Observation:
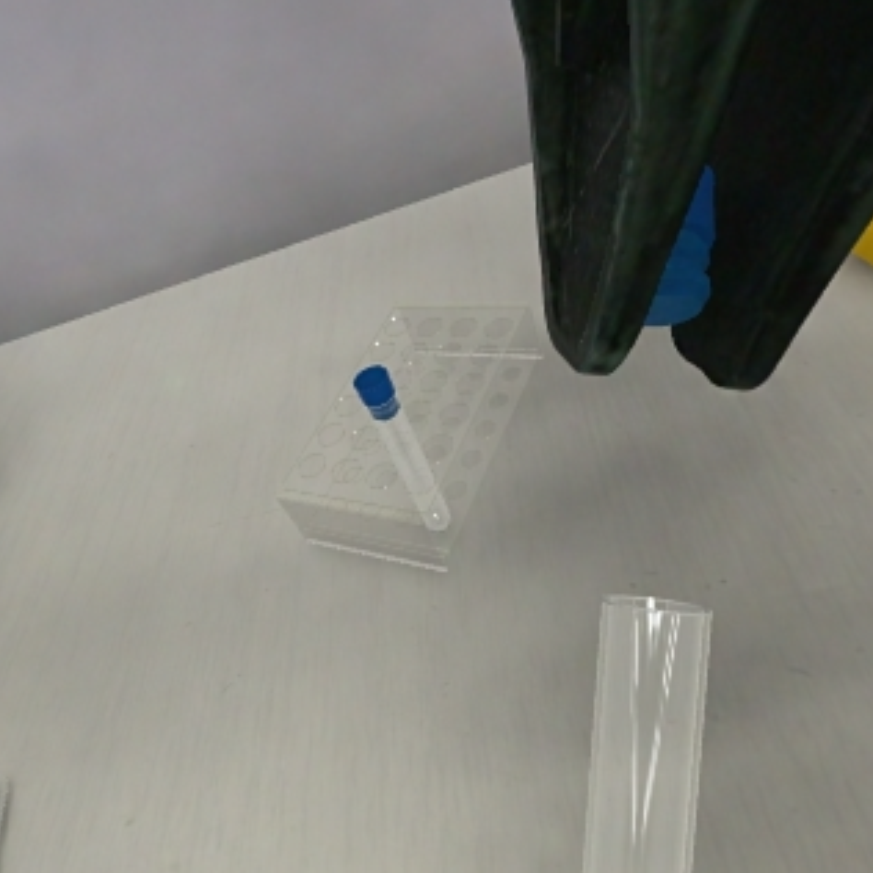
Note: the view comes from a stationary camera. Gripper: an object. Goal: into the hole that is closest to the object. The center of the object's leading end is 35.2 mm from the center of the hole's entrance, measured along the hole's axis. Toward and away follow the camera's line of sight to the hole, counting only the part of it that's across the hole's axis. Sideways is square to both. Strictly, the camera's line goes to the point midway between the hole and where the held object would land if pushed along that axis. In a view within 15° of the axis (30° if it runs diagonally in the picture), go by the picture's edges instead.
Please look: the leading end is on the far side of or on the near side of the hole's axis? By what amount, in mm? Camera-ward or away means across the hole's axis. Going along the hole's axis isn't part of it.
Can't tell exactly from this view: probably between 2.0 mm to the near side and 10.0 mm to the far side. I'd look again from closer, or from another side.
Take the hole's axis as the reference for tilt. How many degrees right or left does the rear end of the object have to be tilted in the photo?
5° right.
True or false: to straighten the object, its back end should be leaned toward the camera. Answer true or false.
true
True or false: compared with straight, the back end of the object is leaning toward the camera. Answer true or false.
false
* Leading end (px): (661, 311)
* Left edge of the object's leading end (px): (614, 316)
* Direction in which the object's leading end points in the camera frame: [-0.05, 0.98, -0.18]
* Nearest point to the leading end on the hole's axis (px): (678, 306)
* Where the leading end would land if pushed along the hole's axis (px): (639, 599)
